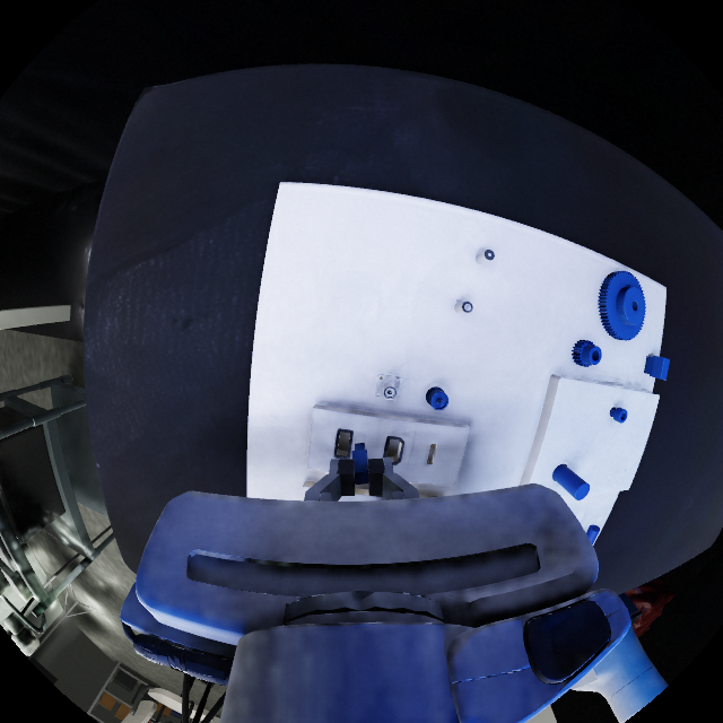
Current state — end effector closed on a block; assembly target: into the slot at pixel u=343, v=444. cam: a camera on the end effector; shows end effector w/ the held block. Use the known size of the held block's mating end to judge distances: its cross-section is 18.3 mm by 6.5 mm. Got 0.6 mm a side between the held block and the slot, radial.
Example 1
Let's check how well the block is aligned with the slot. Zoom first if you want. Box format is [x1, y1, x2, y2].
[300, 400, 420, 520]
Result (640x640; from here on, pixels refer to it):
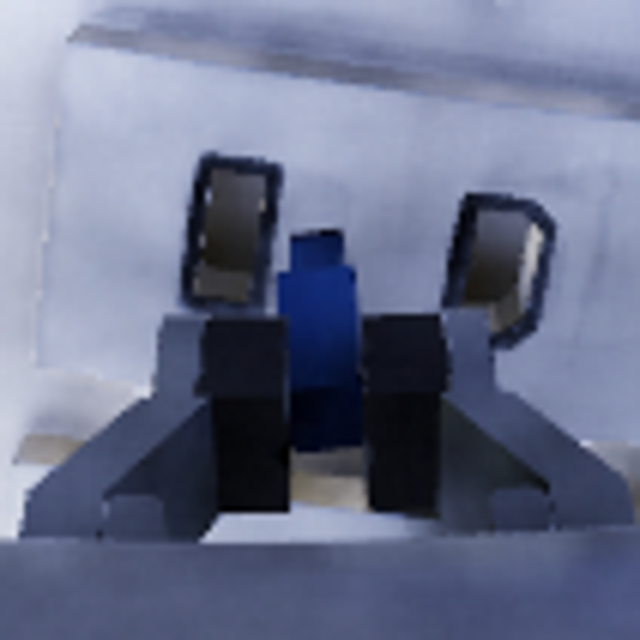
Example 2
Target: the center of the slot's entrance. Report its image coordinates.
(230, 237)
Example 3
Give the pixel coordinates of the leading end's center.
(326, 289)
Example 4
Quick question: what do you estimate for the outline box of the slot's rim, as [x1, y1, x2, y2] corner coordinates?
[193, 167, 268, 305]
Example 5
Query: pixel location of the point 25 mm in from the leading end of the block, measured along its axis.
(326, 411)
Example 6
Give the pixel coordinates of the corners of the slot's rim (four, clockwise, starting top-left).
(210, 167), (268, 176), (248, 305), (193, 296)
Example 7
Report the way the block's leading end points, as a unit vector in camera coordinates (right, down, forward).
[0.00, -0.30, 0.95]
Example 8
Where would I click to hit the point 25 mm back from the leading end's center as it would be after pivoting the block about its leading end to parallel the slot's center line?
(324, 382)
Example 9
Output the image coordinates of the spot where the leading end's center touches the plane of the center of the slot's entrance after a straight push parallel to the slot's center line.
(327, 247)
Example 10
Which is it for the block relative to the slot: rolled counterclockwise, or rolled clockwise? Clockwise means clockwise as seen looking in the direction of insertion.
counterclockwise
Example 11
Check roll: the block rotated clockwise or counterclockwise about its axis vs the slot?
counterclockwise
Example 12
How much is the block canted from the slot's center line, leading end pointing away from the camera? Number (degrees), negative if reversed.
-9
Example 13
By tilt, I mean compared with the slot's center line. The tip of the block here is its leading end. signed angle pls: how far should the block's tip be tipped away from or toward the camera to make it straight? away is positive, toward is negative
+9°
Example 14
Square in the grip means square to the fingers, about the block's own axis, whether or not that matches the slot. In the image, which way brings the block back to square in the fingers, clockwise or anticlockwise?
clockwise
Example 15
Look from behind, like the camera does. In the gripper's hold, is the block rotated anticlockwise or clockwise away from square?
It's rotated anticlockwise by 7 degrees.
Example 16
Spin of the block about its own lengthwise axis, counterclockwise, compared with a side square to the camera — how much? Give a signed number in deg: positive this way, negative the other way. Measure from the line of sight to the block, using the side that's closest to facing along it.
8
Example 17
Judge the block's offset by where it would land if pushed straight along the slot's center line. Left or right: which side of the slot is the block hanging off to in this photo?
right
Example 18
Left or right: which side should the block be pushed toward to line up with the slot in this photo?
left
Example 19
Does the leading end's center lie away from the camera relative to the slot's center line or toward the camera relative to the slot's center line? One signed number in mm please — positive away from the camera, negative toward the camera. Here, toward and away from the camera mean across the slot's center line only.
0.1
